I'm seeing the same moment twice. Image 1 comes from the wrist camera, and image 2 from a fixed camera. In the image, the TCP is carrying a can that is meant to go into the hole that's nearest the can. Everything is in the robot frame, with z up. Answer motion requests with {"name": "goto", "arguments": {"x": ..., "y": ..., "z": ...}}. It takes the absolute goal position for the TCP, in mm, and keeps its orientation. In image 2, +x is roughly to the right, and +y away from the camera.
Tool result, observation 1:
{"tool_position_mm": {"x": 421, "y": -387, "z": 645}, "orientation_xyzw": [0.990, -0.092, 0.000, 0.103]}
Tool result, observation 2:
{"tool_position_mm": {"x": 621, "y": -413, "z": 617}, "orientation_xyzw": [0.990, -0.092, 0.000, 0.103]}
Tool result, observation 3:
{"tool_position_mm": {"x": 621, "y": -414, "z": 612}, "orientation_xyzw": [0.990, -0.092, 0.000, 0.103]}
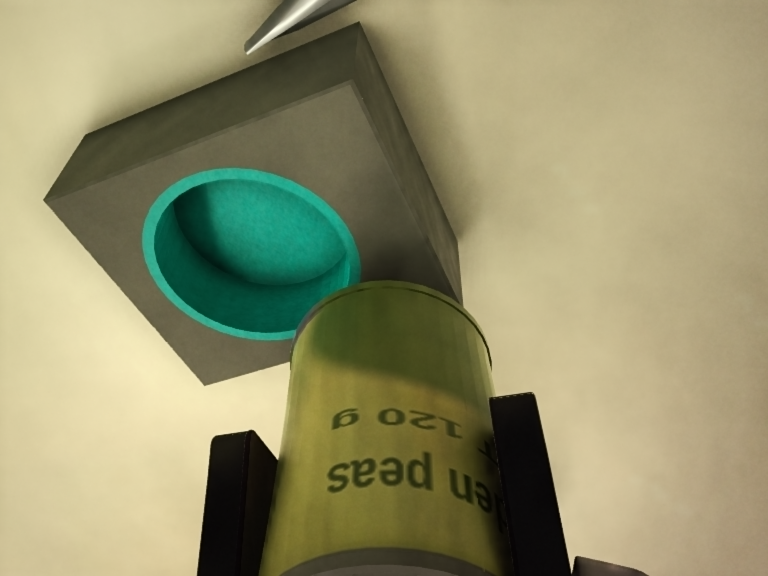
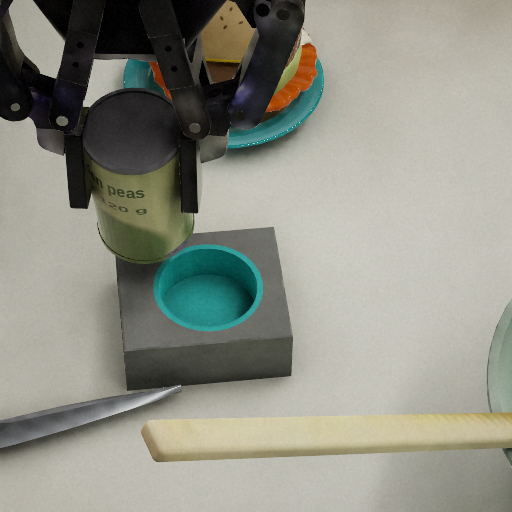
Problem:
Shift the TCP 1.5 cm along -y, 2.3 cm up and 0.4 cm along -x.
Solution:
{"name": "goto", "arguments": {"x": 617, "y": -429, "z": 635}}
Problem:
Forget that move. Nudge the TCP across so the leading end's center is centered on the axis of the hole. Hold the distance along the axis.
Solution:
{"name": "goto", "arguments": {"x": 645, "y": -436, "z": 612}}
